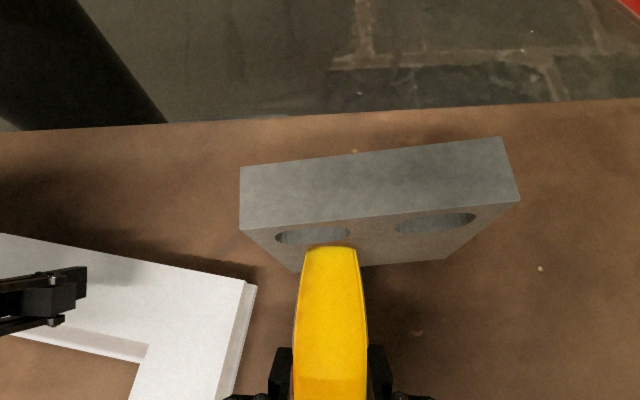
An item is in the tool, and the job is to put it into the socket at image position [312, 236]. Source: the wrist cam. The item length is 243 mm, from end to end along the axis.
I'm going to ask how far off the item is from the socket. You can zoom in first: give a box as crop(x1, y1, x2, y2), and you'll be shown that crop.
crop(160, 120, 440, 400)
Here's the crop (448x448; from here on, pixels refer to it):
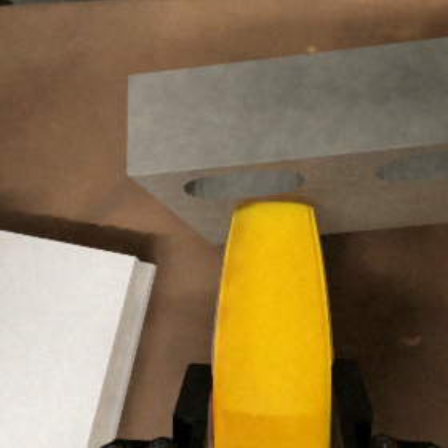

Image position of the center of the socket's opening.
[244, 186]

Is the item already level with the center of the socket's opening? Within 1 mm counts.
yes

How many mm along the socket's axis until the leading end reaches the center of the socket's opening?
1 mm

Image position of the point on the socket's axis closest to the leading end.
[244, 189]

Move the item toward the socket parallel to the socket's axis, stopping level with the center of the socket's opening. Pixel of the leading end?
[273, 200]

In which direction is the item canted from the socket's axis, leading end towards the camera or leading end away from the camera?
away

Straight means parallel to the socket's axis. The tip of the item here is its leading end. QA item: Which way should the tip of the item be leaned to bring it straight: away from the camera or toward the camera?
The tip should be leaned 6° toward the camera.

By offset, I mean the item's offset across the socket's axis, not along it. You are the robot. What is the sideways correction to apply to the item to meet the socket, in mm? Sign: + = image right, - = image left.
-8 mm

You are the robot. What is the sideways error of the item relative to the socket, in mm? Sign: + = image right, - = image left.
+8 mm

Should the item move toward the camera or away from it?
toward

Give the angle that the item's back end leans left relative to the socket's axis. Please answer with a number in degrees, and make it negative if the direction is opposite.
5
